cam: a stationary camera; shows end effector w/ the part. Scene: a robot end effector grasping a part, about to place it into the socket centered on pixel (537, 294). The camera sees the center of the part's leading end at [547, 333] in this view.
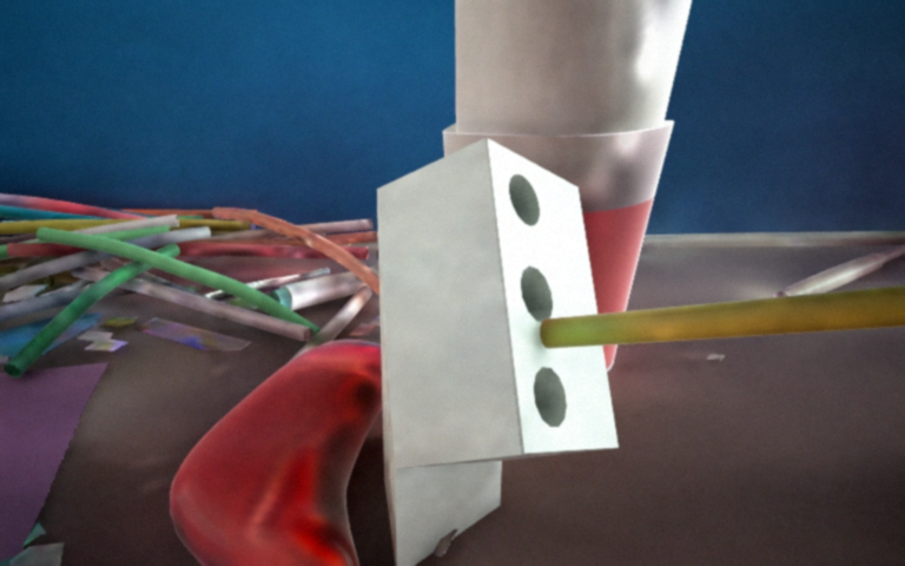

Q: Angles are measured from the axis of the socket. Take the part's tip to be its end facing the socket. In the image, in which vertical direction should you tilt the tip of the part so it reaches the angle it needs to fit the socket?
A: Down
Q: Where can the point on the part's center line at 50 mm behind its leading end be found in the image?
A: [834, 310]
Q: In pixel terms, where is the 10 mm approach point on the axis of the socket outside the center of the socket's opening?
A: [580, 281]
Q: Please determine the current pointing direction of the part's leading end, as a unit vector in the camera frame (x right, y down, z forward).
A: [-0.79, 0.12, 0.60]
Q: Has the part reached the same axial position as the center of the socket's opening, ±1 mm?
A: yes
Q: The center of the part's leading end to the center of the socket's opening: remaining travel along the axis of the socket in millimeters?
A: 1 mm
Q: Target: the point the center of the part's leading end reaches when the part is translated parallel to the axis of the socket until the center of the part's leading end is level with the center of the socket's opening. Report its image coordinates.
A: [544, 334]
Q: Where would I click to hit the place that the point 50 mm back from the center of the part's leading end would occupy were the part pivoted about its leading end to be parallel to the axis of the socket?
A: [825, 268]
